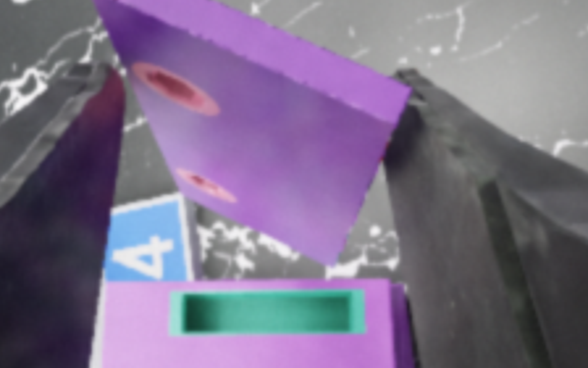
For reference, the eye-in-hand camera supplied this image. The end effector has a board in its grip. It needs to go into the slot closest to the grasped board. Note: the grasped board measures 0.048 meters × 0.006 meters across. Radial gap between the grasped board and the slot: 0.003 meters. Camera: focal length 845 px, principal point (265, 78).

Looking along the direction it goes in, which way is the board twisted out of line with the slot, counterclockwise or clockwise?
It's twisted 27° clockwise out of line.
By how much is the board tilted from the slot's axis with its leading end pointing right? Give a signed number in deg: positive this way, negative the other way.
0
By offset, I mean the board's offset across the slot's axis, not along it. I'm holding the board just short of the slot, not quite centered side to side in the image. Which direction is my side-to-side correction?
Rightward.
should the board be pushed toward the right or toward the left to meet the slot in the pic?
toward the right
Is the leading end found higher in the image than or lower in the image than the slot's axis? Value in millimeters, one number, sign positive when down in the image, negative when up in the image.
-21.1
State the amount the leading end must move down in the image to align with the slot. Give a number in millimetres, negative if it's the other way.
21.1
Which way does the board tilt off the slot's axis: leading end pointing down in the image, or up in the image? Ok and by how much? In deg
0°
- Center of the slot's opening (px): (267, 312)
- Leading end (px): (260, 221)
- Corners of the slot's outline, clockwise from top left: (182, 293), (351, 291), (353, 330), (181, 332)
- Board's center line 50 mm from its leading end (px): (256, 177)
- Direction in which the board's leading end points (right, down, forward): [0.01, 0.36, 0.93]
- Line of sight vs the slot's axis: 5°
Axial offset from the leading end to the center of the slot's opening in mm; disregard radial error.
Unclear when looking along the axis: roughly 29 to 57 mm. A look from the side would settle it.
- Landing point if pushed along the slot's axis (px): (262, 244)
